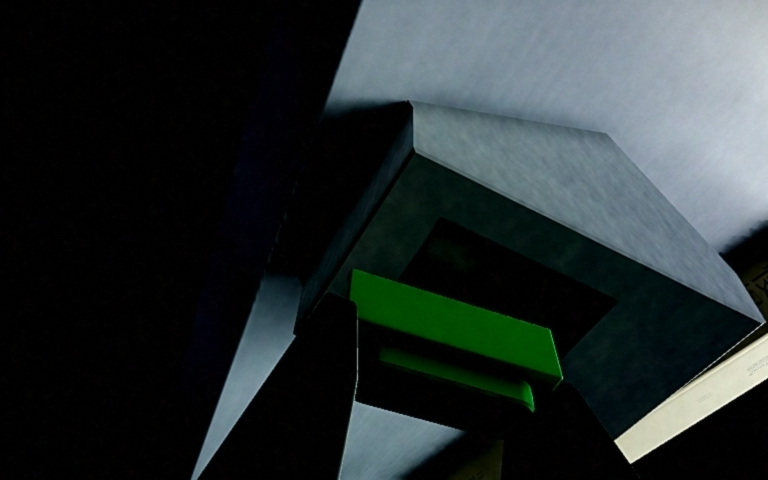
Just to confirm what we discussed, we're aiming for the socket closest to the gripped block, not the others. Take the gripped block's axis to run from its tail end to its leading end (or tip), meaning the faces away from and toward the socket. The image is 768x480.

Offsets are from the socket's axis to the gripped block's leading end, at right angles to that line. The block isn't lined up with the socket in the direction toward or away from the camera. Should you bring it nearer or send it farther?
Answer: Farther
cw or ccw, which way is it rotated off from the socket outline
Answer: ccw
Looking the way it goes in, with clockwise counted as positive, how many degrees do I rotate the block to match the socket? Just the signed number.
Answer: +8
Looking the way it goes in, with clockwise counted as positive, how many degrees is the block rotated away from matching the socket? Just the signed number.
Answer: -8
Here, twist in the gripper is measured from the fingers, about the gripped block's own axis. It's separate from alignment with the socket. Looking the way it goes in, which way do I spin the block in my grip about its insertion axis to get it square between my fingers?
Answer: Clockwise
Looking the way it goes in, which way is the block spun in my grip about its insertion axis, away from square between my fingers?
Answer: Counterclockwise
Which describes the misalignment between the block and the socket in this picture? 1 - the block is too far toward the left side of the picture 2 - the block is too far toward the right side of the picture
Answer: 1
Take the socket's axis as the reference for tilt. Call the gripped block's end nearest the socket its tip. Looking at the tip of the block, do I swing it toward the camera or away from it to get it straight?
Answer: Away
